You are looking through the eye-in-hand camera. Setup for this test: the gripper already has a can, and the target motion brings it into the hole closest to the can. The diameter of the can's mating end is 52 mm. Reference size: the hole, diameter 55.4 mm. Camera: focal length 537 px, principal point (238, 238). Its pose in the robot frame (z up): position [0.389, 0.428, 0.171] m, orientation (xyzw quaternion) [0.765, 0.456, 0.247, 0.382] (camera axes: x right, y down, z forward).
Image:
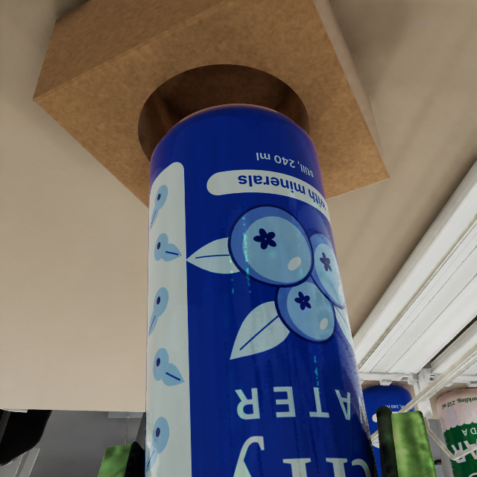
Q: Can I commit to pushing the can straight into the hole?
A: Not yet. Tilt the can's tail end 2.3 degrees left and 5.3 degrees to the near side, pivoting on its leading end. Shift the can 2.6 mm left. Then guide it straight in.
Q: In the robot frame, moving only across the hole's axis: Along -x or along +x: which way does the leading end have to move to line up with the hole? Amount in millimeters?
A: -x, 1.5 mm
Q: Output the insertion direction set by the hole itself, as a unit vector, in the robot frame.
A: [0.00, 0.00, -1.00]
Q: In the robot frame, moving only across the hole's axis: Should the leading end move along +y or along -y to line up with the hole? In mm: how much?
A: -y, 2.2 mm
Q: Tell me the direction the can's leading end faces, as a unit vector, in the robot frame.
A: [-0.10, 0.01, -0.99]
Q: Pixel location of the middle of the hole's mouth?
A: (224, 136)
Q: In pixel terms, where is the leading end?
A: (233, 155)
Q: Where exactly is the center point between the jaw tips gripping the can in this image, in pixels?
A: (262, 440)
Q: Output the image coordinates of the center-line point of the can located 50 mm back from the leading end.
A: (245, 300)
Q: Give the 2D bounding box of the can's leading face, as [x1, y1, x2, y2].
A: [157, 100, 307, 198]
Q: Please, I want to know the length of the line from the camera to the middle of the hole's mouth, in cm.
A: 17.7 cm
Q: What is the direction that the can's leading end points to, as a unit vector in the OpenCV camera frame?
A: [-0.07, -0.86, 0.51]
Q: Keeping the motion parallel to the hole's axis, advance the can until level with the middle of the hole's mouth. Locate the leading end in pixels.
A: (232, 137)
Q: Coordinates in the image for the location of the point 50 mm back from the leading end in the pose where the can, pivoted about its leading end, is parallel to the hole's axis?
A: (237, 293)
